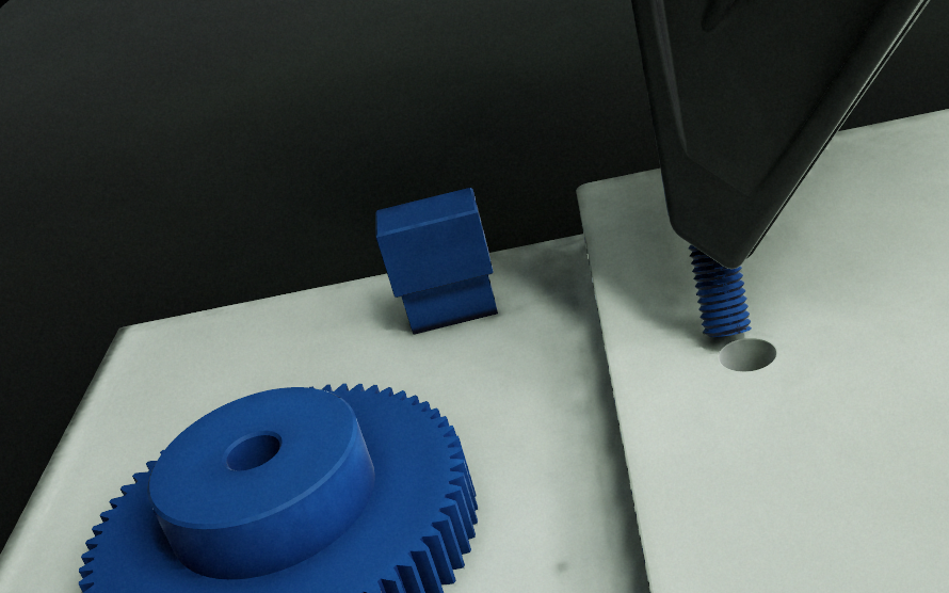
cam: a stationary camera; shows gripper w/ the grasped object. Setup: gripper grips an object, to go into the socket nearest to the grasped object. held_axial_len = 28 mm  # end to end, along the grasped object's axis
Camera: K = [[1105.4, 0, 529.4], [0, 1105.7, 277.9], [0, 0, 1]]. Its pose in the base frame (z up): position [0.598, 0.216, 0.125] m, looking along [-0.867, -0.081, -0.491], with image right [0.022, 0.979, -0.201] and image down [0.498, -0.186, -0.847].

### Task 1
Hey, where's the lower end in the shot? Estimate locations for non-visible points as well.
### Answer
(727, 331)
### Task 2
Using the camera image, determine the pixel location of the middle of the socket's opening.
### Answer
(747, 354)
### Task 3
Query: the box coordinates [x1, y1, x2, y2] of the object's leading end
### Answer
[703, 326, 752, 337]
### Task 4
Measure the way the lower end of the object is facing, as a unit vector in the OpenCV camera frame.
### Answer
[0.18, 0.98, 0.09]
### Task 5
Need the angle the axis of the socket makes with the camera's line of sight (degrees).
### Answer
55
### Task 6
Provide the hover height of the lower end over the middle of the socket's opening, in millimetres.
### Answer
2.3
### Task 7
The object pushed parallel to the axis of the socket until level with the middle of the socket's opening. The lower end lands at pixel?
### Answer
(729, 343)
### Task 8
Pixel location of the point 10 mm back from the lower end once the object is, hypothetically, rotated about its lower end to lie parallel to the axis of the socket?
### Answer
(720, 280)
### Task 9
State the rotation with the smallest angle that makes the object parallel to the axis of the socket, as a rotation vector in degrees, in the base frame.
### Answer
[1, 24, 0]
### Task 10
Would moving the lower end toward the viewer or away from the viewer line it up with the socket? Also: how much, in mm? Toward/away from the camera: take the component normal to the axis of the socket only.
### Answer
3.7 mm toward
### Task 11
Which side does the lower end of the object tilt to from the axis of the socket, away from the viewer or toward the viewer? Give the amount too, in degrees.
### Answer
24° toward
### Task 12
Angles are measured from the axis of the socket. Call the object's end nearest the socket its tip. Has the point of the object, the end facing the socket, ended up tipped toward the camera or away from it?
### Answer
Toward the camera
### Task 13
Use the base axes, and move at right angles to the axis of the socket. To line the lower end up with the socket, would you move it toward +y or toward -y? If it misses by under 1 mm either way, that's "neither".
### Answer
+y
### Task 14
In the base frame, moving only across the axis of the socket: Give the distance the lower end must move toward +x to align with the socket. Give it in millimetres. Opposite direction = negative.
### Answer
4.0
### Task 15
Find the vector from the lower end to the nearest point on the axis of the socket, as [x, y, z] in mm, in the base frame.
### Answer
[4.0, 2.3, 0.0]
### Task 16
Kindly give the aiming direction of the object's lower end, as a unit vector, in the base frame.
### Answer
[0.41, -0.01, -0.91]
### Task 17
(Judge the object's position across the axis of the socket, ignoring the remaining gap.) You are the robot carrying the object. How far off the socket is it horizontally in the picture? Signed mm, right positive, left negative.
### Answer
-2.7 mm
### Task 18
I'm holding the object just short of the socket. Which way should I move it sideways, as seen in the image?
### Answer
Right.
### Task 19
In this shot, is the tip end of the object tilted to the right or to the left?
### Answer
It's tilted to the right.
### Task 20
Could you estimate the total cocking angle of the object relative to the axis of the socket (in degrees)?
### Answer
24
